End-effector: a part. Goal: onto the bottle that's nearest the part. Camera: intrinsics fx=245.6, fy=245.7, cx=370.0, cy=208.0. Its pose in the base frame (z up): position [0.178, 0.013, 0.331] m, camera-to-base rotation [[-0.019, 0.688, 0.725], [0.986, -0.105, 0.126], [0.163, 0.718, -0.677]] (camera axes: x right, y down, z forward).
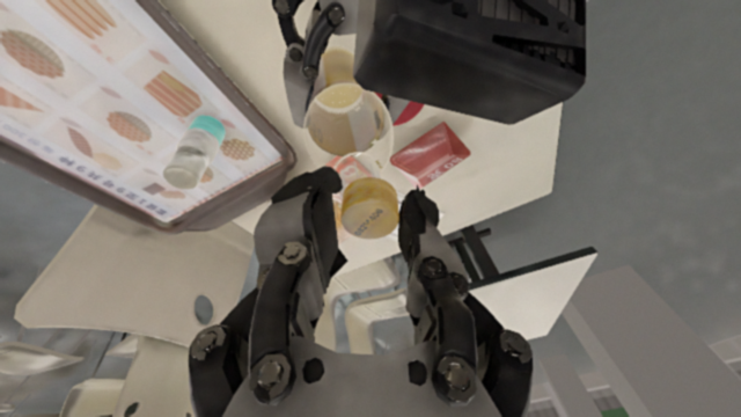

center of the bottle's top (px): x=362, y=192
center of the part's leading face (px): x=370, y=198
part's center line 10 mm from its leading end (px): x=369, y=211
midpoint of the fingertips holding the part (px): x=370, y=199
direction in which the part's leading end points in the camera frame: [0.00, -0.71, 0.71]
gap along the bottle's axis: 5 mm
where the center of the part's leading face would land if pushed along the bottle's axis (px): x=368, y=192
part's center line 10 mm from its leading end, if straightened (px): x=373, y=212
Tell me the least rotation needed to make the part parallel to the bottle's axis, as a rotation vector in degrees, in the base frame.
[-10, 1, 0]
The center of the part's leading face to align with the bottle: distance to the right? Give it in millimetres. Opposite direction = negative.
-3
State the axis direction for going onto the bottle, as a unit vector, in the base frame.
[0.00, 0.00, -1.00]
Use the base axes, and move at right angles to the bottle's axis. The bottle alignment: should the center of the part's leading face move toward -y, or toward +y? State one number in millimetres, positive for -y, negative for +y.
4
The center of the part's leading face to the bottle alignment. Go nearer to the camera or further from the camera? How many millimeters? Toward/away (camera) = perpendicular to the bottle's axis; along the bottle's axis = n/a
1 mm nearer
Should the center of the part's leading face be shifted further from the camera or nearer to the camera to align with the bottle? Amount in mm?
1 mm nearer
